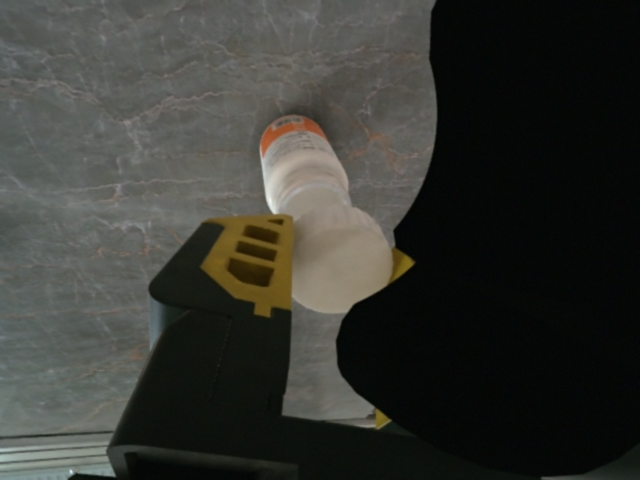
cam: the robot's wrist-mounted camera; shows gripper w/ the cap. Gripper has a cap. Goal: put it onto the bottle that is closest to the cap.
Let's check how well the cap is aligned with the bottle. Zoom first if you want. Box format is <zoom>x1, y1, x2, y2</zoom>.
<zoom>220, 140, 400, 320</zoom>
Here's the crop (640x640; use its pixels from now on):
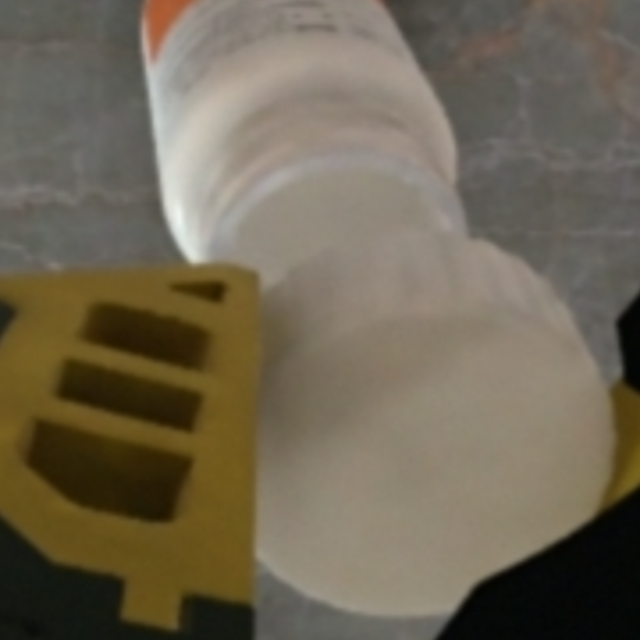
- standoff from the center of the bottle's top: 27.1 mm
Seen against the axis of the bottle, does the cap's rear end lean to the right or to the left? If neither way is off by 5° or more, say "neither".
neither
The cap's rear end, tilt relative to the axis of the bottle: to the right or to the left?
left
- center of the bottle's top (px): [340, 271]
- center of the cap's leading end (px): [404, 395]
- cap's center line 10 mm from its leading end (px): [415, 445]
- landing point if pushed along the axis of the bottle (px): [359, 263]
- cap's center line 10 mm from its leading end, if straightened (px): [424, 455]
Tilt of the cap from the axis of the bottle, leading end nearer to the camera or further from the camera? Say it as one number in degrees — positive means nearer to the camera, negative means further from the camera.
-10
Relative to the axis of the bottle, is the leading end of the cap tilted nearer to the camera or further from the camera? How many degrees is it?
further, 10°
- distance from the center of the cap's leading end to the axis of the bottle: 2.7 mm
